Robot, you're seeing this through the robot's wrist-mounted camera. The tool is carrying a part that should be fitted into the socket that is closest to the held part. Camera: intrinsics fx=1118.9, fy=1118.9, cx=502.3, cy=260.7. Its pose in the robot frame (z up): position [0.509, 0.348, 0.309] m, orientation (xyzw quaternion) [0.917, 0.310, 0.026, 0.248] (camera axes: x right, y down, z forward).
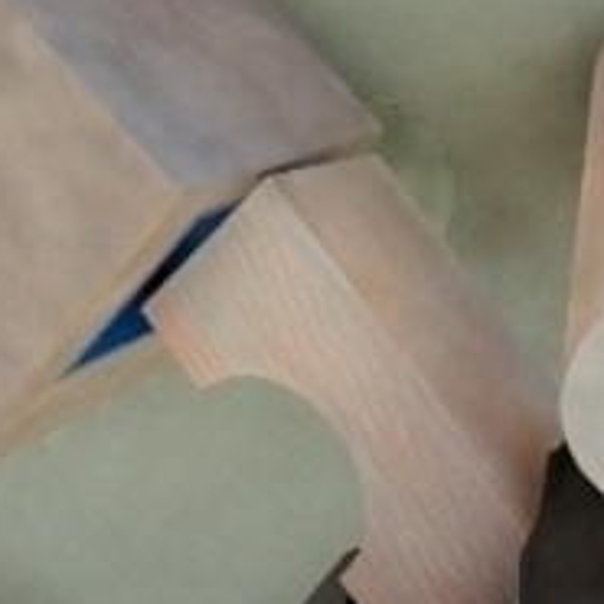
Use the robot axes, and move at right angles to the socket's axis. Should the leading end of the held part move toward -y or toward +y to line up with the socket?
-y
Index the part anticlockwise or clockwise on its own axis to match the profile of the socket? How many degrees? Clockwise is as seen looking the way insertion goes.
Clockwise, 1°
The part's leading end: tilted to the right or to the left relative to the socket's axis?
Right
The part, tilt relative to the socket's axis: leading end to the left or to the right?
Right
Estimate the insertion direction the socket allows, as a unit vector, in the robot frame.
[-0.95, 0.09, -0.31]
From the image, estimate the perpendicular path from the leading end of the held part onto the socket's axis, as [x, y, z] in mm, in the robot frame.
[-2.2, -9.9, 3.7]
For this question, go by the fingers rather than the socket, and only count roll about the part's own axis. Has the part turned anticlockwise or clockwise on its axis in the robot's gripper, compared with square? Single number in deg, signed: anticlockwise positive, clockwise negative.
-2
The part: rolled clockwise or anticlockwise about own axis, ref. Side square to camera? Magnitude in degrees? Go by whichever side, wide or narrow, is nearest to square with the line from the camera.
Anticlockwise, 33°
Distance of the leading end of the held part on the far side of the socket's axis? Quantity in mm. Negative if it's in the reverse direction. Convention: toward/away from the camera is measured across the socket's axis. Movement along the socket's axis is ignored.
-2
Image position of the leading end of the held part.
(263, 227)
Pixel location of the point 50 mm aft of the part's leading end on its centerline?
(479, 510)
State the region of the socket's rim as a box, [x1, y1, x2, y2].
[70, 176, 317, 370]
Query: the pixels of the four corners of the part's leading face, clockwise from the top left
(267, 175), (377, 152), (260, 268), (138, 309)
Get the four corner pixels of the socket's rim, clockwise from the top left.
(199, 219), (317, 176), (200, 307), (70, 370)
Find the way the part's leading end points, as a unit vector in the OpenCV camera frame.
[-0.62, -0.78, 0.10]
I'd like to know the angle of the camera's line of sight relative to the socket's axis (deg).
78°
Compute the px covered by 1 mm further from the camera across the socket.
1.6
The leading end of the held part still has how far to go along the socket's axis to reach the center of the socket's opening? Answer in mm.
2 mm
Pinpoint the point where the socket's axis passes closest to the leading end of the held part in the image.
(209, 278)
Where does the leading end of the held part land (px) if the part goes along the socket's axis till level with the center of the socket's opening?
(254, 217)
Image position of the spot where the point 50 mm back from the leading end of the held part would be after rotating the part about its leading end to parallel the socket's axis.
(501, 489)
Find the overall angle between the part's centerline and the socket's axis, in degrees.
5°
